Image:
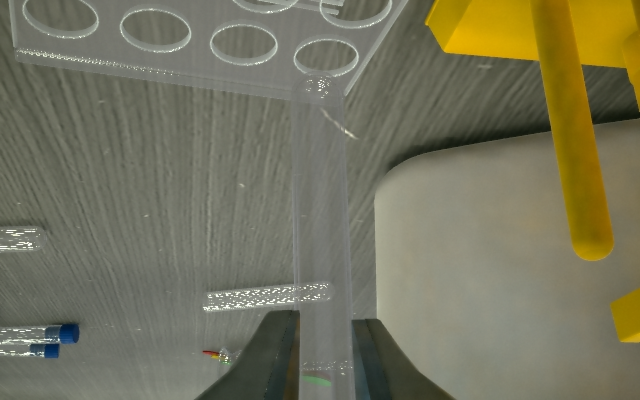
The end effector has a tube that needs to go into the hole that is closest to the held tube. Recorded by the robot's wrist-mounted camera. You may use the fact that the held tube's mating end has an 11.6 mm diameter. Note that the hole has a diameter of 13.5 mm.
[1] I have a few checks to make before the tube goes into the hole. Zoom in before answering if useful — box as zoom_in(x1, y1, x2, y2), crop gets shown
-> zoom_in(160, 0, 430, 270)
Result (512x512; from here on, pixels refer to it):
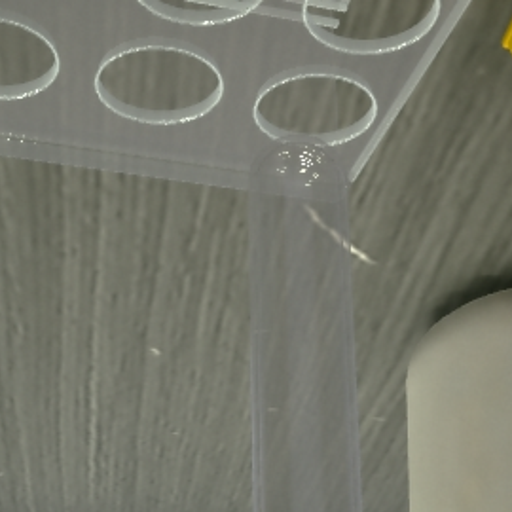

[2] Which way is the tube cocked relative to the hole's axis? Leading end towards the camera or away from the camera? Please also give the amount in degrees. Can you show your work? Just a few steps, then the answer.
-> Leading end at (296, 138)
30 mm back along its center line: (304, 388)
If it were straight, that would be at (304, 373)
The difference has a component of 19.8 px away from the camera
At about 3.7 px/mm, that's 19.8 / 3.7 = 5.4 mm
Its tail end leans asin(5.4 / 30) = 10° that way, so its leading end points towards the camera
Answer: Towards, 10 deg

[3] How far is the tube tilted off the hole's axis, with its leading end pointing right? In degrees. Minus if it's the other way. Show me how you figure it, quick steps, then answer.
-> Leading end at (296, 138)
30 mm back along its center line: (304, 388)
If it were straight, that would be at (304, 373)
The difference has a component of 1.9 px left
At about 9.14 px/mm, that's 1.9 / 9.14 = 0.2 mm
Its tail end leans asin(0.2 / 30) = 0° that way
Answer: 0

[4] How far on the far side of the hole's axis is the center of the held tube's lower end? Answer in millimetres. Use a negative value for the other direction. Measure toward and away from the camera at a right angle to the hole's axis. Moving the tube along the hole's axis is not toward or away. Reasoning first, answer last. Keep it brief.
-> Leading end at (296, 138), hole at (315, 113)
Gap along the axis ≈ 3.4 mm
Pushed straight in, it lands at (295, 114)
Its miss has a component of 0.3 px away from the camera
Scale that way ≈ 4.96 px/mm
Offset = 0.3 / 4.96 = 0.1 mm
Answer: 0.1
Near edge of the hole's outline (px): (314, 77)
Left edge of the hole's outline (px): (256, 115)
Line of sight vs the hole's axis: 55 deg
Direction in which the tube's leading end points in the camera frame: [-0.03, -0.97, 0.24]
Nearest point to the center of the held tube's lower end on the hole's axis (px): (316, 137)
